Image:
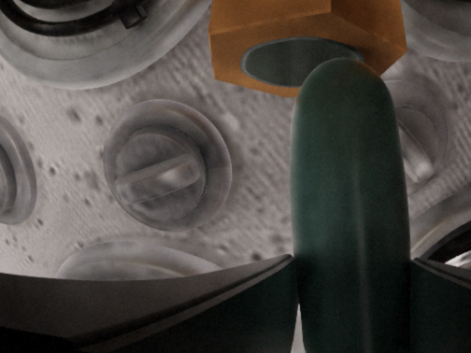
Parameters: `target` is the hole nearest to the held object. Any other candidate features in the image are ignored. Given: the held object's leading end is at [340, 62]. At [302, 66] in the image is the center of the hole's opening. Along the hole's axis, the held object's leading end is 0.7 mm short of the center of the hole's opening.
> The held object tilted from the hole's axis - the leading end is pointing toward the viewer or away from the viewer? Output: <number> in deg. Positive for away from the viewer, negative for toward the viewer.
4
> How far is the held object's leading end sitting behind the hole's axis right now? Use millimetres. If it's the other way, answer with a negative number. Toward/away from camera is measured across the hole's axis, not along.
-4
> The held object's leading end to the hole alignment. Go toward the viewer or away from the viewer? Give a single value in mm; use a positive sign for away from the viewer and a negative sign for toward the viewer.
4
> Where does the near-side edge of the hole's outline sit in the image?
[297, 39]
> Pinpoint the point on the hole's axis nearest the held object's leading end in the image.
[302, 69]
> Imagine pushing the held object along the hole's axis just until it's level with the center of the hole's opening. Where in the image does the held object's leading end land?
[340, 59]
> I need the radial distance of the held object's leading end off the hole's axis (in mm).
10
